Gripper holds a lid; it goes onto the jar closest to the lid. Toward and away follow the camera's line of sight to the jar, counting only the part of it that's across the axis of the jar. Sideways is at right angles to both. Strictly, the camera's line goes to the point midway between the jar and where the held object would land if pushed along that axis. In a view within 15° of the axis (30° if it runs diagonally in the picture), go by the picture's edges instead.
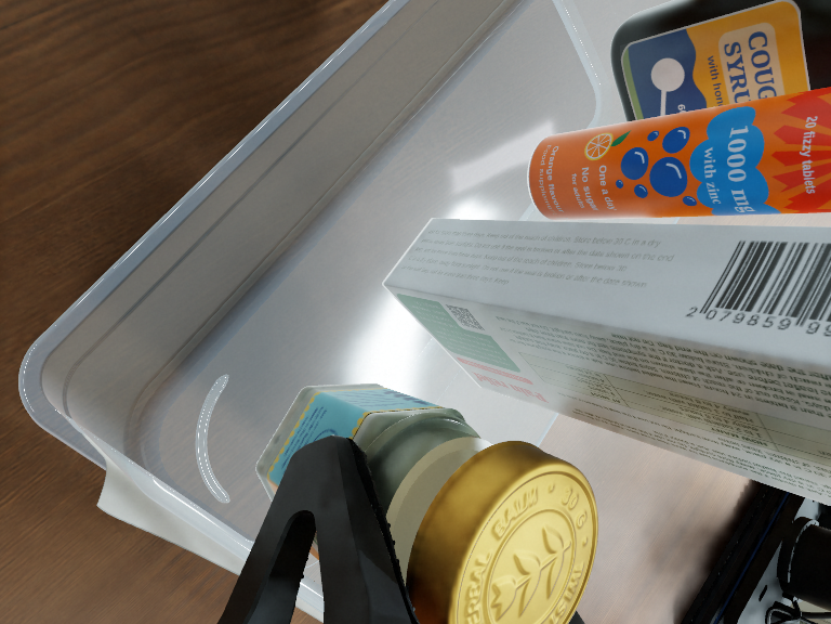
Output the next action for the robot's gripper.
Tilt the lid's rear end 3° towards the camera, pivoting on its leading end. Then guide it straight on.
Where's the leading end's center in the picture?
x=490, y=545
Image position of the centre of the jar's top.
x=454, y=525
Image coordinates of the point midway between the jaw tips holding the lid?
x=420, y=470
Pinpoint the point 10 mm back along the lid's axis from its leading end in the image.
x=531, y=571
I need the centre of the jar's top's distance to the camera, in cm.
12.8 cm
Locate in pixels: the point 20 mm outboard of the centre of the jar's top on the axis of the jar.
x=531, y=568
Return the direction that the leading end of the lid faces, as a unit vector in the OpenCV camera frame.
[-0.63, -0.15, 0.76]
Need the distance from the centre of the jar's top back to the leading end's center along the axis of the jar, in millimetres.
10 mm
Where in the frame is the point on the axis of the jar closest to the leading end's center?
x=489, y=545
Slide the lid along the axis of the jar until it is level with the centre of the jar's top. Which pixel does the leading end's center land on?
x=455, y=525
